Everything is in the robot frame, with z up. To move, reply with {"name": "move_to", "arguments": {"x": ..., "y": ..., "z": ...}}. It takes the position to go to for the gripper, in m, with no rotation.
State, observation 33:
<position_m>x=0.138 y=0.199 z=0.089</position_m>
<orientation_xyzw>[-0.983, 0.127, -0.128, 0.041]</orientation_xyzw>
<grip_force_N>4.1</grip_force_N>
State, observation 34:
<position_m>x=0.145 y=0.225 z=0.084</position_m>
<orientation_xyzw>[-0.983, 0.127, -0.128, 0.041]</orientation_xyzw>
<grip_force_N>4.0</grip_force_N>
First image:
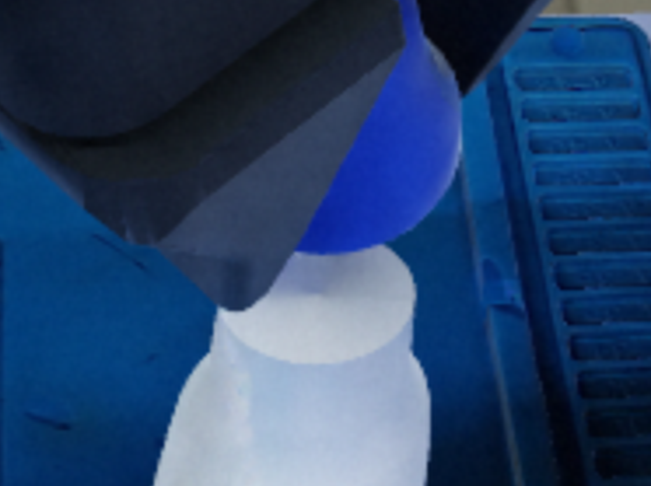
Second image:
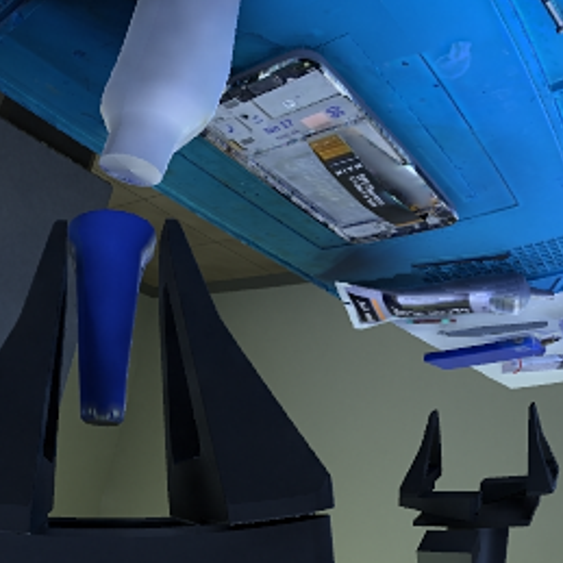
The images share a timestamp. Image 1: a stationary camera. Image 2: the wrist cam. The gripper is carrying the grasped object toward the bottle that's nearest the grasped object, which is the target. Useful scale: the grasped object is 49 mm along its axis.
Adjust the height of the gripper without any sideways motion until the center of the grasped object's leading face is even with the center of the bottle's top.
{"name": "move_to", "arguments": {"x": 0.145, "y": 0.225, "z": 0.065}}
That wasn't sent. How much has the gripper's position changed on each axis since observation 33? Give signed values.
x=0.007 y=0.026 z=-0.005
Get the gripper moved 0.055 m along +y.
{"name": "move_to", "arguments": {"x": 0.145, "y": 0.280, "z": 0.084}}
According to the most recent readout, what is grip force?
4.0 N
